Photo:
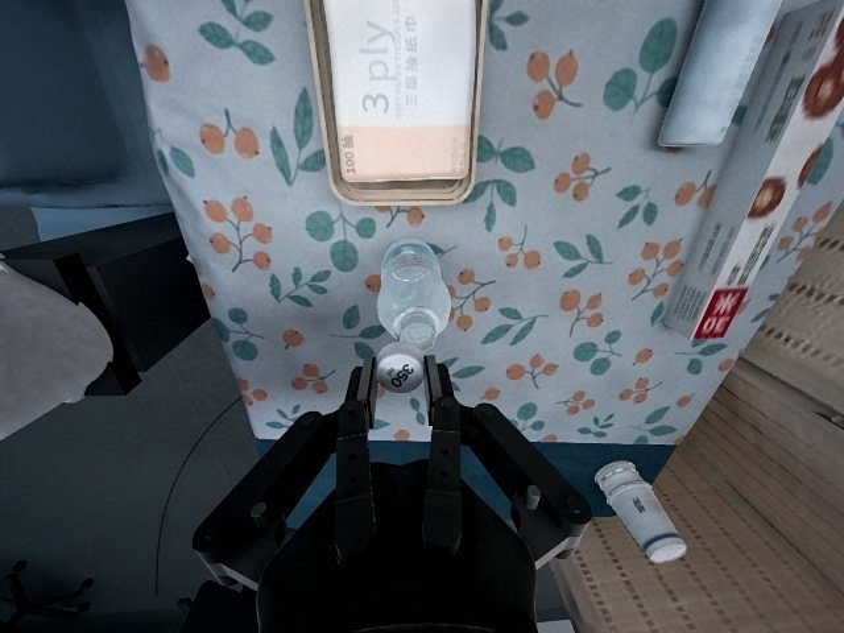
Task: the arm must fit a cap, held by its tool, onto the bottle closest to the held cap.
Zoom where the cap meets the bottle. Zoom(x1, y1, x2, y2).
zoom(330, 280, 470, 420)
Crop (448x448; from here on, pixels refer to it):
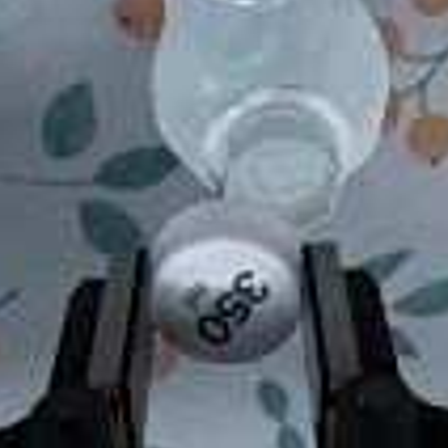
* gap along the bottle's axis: 7.5 mm
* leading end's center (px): (228, 260)
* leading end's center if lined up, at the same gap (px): (285, 209)
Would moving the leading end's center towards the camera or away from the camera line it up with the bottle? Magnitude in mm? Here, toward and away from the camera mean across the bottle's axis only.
towards, 11.2 mm
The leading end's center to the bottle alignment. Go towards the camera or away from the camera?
towards
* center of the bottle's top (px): (283, 189)
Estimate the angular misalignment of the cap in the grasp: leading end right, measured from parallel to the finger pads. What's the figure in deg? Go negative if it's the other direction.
3
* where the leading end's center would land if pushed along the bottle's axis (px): (228, 239)
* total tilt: 3 degrees
